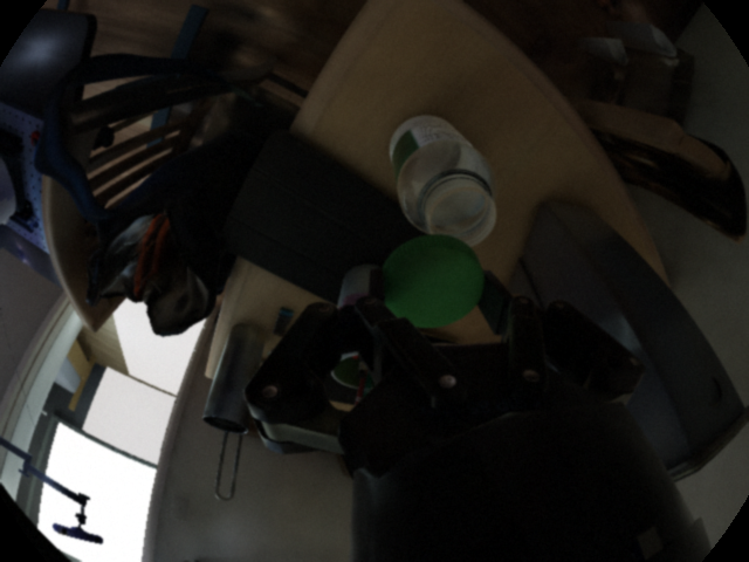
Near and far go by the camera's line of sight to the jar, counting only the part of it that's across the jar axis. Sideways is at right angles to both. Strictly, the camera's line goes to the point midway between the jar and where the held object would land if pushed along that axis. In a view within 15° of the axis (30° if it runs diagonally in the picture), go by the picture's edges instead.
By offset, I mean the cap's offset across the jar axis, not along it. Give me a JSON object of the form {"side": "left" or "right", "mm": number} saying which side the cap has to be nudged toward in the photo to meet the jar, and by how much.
{"side": "right", "mm": 31}
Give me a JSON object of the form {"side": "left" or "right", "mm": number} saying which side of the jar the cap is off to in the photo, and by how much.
{"side": "left", "mm": 31}
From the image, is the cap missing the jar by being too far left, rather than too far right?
Yes
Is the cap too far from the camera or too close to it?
Too far from the camera, by 4 mm.
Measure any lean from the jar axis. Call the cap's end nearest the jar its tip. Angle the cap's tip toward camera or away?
toward
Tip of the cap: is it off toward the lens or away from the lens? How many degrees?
Away from the lens, 6°
